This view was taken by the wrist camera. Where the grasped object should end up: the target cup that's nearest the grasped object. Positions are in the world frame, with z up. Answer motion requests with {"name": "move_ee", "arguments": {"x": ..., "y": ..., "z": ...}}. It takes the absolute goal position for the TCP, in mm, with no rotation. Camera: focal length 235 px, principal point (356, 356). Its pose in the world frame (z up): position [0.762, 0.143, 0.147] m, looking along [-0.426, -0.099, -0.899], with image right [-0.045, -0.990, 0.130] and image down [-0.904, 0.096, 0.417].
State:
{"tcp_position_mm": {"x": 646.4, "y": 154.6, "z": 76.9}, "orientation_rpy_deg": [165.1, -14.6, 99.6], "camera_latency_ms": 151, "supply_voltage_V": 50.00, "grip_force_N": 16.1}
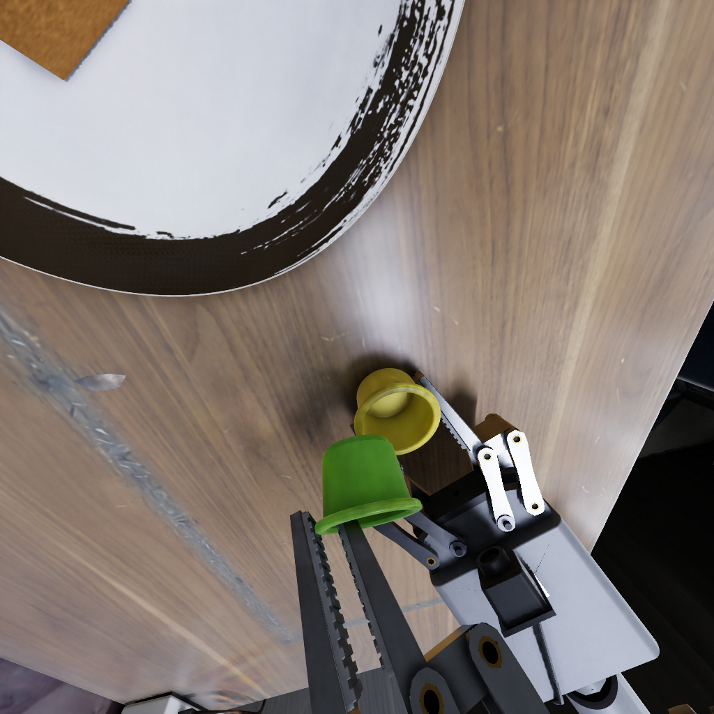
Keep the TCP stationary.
{"name": "move_ee", "arguments": {"x": 646.4, "y": 154.6, "z": 76.9}}

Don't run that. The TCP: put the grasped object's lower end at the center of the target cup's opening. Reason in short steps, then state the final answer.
Now at {"x": 646.4, "y": 154.6, "z": 76.9}
Move by {"x": 2.1, "y": -28.0, "z": -13.1}
x: 646.4 + 2.1 = 648.5
y: 154.6 - 28.0 = 126.6
z: 76.9 - 13.1 = 63.8
=> {"name": "move_ee", "arguments": {"x": 648.5, "y": 126.6, "z": 63.8}}

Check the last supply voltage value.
50.00 V
